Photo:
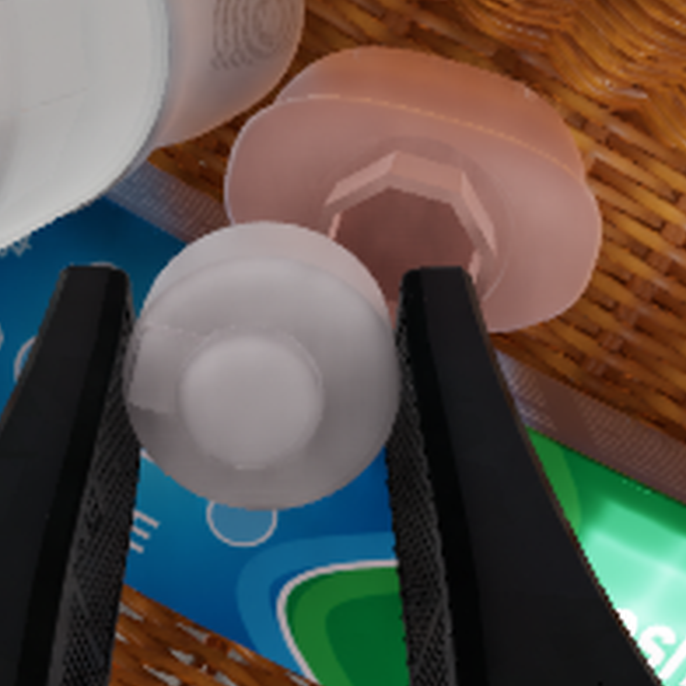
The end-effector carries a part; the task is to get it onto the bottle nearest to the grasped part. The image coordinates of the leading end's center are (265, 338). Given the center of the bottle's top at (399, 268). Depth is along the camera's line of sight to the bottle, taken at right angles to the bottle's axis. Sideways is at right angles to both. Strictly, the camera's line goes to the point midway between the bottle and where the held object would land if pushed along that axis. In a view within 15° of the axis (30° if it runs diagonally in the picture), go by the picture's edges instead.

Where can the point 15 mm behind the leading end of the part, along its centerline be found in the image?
(260, 394)
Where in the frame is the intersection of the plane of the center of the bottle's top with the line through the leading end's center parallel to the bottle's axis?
(276, 319)
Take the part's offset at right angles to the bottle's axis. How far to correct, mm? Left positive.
-9.9 mm
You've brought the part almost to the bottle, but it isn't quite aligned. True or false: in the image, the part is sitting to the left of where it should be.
True
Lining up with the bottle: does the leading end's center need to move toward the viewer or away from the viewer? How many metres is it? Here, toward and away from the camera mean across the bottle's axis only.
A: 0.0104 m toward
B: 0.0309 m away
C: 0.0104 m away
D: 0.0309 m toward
A
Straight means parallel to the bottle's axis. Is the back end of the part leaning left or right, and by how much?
Right, 8°
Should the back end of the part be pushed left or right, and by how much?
Left, 8°
